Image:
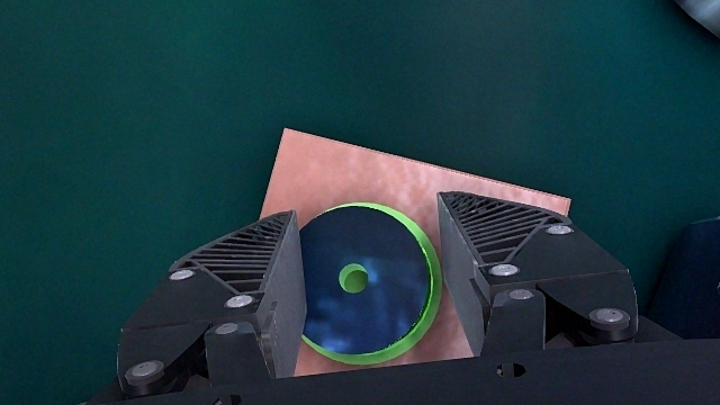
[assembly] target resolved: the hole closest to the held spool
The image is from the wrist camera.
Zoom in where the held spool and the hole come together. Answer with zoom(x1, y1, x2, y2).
zoom(220, 130, 490, 400)
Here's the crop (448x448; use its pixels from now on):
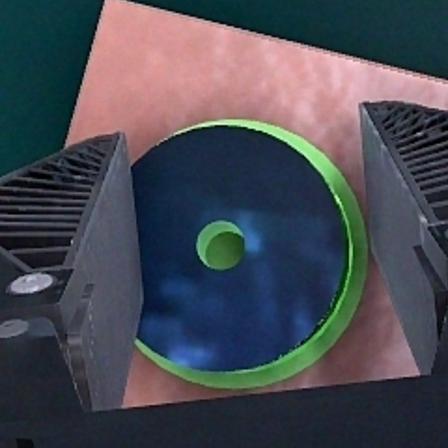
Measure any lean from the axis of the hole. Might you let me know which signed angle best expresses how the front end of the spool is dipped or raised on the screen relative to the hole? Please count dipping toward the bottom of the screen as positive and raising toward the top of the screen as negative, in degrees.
+8°
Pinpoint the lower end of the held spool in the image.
[227, 254]
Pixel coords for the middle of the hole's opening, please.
[233, 252]
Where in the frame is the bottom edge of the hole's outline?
[233, 373]
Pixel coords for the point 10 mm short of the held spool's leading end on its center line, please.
[223, 247]
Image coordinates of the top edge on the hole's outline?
[233, 134]
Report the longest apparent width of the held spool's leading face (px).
230 px
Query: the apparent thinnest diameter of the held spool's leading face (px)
225 px
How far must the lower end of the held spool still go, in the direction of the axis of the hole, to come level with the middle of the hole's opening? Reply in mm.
Hard to tell when looking along the axis: roughly 3 to 23 mm. A side view would settle it.
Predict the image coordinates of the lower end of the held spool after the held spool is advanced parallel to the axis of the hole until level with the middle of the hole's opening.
[229, 253]
